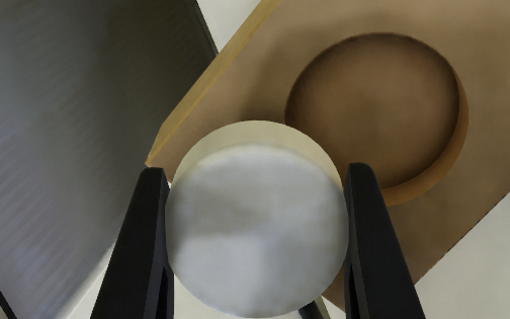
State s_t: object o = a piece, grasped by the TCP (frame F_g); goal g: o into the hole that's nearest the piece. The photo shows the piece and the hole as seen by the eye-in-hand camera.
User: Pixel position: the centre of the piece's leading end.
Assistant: [256, 205]
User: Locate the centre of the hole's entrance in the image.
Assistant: [375, 123]
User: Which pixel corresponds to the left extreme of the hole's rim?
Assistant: [284, 133]
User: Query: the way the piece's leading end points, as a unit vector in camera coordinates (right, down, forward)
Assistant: [0.04, -0.31, 0.95]
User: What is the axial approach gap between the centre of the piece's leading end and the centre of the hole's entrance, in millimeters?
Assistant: 16.5
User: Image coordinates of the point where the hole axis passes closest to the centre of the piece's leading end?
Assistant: [384, 153]
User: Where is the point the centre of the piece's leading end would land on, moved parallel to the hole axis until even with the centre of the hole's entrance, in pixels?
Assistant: [259, 171]
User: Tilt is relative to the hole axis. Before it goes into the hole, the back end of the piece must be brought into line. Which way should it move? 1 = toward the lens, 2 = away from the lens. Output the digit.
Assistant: 2
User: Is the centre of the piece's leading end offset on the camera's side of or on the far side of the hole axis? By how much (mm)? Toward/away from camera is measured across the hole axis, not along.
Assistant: 7.1 mm to the far side
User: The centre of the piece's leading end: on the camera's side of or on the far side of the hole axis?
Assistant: Far side
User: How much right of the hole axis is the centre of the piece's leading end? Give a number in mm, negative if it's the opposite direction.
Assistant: -22.7
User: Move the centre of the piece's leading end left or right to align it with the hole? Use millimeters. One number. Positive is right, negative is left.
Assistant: 22.7
